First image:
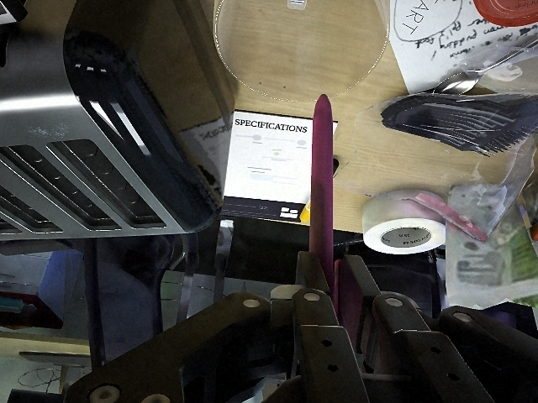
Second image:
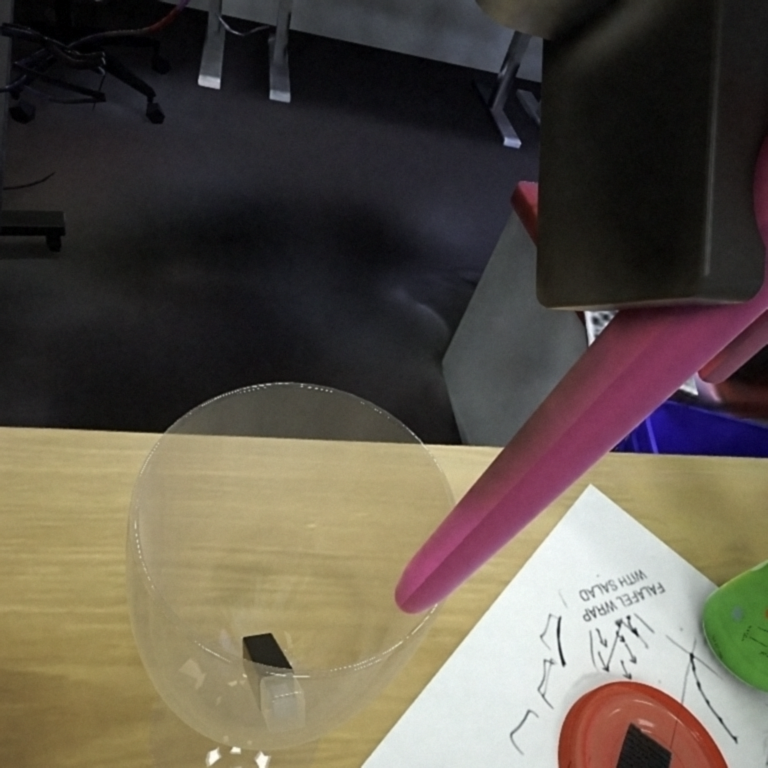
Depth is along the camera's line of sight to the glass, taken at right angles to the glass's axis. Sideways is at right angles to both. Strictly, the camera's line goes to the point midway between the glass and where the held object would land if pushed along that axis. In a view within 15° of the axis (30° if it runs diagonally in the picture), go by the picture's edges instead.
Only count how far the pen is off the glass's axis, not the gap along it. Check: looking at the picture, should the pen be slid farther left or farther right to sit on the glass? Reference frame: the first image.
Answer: Farther left
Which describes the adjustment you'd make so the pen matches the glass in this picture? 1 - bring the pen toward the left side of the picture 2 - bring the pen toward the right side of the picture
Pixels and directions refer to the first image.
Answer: 1
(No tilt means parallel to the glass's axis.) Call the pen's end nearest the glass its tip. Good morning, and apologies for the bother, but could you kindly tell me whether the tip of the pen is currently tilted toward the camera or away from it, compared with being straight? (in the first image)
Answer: Toward
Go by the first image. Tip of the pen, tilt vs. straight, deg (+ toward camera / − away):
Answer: 5°
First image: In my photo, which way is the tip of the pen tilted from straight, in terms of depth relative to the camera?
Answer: Toward the camera
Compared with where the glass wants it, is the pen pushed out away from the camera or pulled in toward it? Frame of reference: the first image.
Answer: Pushed out
